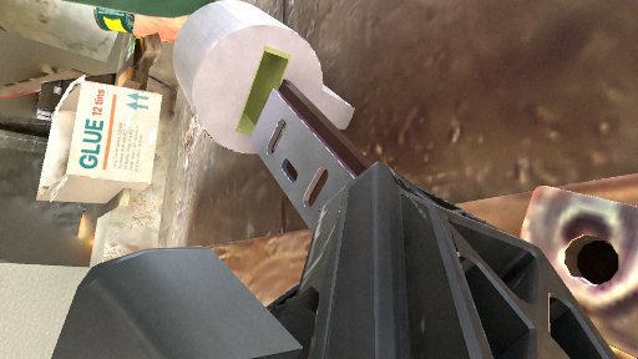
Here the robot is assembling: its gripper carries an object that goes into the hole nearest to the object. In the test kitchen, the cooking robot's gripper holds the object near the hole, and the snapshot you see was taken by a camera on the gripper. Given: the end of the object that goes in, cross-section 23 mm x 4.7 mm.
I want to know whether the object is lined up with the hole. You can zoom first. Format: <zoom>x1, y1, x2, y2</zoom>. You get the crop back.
<zoom>160, 0, 390, 230</zoom>
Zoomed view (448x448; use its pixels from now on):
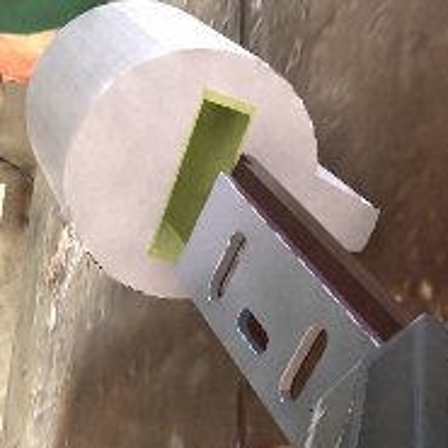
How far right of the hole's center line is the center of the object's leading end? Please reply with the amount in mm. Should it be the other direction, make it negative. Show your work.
Leading end at (212, 215), hole at (199, 182)
Gap along the axis ≈ 10.4 mm
Pushed straight in, it lands at (192, 192)
Its miss has a component of 8.3 px left
Scale that way ≈ 5.62 px/mm
Offset = 8.3 / 5.62 = 1.5 mm
Final answer: -1.5
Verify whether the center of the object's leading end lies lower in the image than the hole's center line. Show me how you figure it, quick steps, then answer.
Leading end at (212, 215), hole at (199, 182)
Gap along the axis ≈ 10.4 mm
Pushed straight in, it lands at (192, 192)
Its miss has a component of 8.6 px down in the image
Scale that way ≈ 5.47 px/mm
Offset = 8.6 / 5.47 = 1.6 mm
Final answer: yes
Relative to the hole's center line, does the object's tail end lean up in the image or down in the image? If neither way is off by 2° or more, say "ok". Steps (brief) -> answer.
Leading end at (212, 215)
30 mm back along its center line: (296, 317)
If it were straight, that would be at (286, 300)
The difference has a component of 20.3 px down in the image
At about 6.26 px/mm, that's 20.3 / 6.26 = 3.2 mm
Its tail end leans asin(3.2 / 30) = 6° that way, so its leading end points up in the image
Final answer: down
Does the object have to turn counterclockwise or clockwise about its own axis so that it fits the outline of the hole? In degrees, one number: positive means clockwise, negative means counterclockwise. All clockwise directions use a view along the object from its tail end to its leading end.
-2
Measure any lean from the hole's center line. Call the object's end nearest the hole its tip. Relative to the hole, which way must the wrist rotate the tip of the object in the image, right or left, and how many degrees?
Right, 3 degrees
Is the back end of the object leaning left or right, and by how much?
Right, 3°
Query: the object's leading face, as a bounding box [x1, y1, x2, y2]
[173, 153, 252, 276]
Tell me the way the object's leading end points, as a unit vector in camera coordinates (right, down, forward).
[-0.47, -0.58, 0.67]
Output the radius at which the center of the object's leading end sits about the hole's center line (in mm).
2.2
